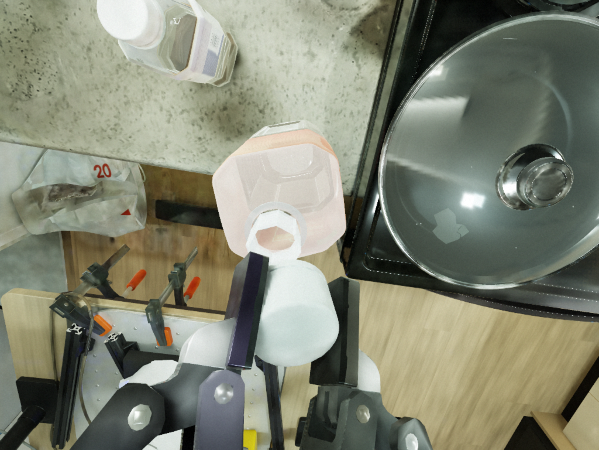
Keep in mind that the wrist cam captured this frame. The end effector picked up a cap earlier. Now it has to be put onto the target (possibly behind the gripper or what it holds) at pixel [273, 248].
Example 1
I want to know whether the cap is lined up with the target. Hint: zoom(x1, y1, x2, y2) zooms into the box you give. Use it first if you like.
zoom(210, 170, 410, 370)
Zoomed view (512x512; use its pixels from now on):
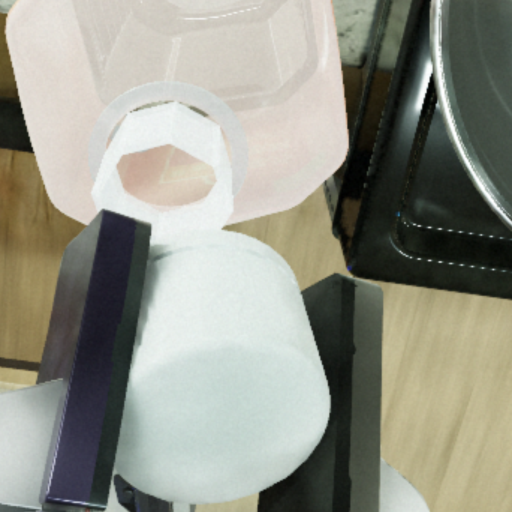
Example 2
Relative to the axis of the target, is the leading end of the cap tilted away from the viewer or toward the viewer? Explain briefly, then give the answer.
Leading end at (198, 313)
20 mm back along its center line: (216, 411)
If it were straight, that would be at (193, 399)
The difference has a component of 11.1 px away from the viewer
At about 6.17 px/mm, that's 11.1 / 6.17 = 1.8 mm
Its rear end leans asin(1.8 / 20) = 5° that way, so its leading end points toward the viewer
Answer: Toward
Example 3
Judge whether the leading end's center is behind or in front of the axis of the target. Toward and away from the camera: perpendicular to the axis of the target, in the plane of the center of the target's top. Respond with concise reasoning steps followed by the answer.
Leading end at (198, 313), target at (163, 202)
Gap along the axis ≈ 30.8 mm
Pushed straight on, it lands at (203, 221)
Its miss has a component of 15.2 px away from the viewer
Scale that way ≈ 4.78 px/mm
Offset = 15.2 / 4.78 = 3.2 mm
Answer: Behind
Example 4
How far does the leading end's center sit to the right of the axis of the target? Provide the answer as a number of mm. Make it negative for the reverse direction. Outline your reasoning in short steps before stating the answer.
Leading end at (198, 313), target at (163, 202)
Gap along the axis ≈ 30.8 mm
Pushed straight on, it lands at (203, 221)
Its miss has a component of 42.2 px to the right
Scale that way ≈ 5.32 px/mm
Offset = 42.2 / 5.32 = 7.9 mm
Answer: 7.9
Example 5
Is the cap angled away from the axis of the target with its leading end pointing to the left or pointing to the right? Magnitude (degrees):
Left, 9°
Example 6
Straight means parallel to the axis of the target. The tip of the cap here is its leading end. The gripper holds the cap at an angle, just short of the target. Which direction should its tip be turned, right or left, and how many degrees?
Right, 9 degrees
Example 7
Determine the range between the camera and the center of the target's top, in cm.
15.5 cm
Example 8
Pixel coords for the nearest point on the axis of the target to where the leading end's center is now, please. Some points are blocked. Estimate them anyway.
(148, 290)
